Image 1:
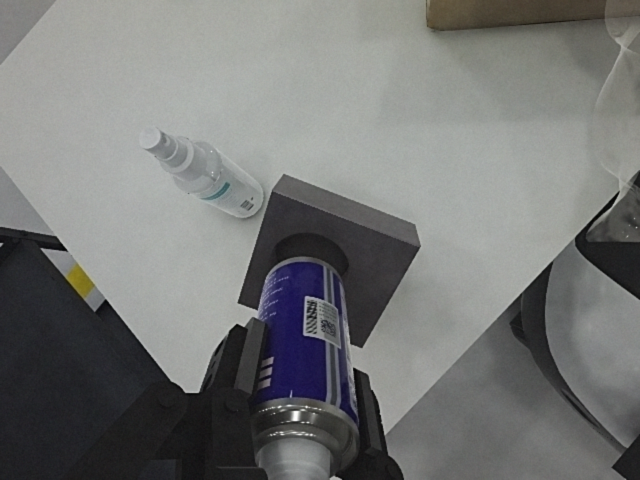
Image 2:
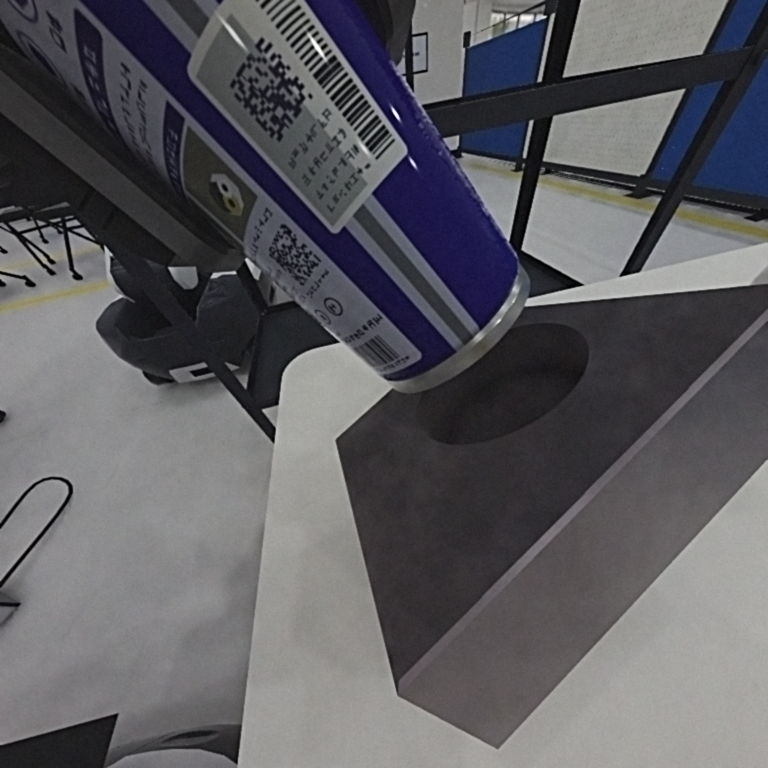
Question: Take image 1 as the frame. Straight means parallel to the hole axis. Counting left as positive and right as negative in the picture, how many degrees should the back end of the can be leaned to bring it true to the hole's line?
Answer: 8°
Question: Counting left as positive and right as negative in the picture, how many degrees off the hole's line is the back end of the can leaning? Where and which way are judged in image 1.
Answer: -8°
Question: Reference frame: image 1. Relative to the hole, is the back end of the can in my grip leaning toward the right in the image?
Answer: Yes
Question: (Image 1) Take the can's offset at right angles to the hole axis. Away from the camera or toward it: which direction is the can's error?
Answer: Away from the camera.
